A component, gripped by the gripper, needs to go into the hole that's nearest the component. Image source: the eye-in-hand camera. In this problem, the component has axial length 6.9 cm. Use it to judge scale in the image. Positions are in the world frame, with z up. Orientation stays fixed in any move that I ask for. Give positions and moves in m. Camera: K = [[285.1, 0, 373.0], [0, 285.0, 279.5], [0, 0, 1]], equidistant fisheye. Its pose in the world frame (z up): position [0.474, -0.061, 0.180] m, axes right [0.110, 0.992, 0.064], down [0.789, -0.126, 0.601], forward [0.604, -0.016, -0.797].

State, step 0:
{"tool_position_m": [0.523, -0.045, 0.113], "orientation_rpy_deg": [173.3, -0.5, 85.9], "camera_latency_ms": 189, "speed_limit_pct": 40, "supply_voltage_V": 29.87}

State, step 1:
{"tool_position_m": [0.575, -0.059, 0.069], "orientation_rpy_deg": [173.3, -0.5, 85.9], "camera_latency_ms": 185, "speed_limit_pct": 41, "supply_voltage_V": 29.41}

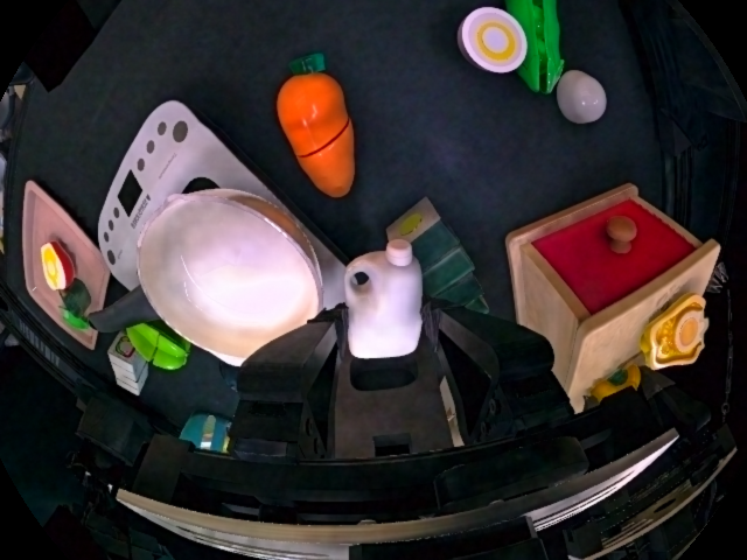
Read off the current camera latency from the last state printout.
185 ms
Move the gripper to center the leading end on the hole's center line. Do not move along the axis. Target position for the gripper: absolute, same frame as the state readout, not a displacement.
[0.575, -0.060, 0.075]
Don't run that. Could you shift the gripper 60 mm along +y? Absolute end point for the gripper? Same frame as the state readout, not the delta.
[0.575, 0.001, 0.069]
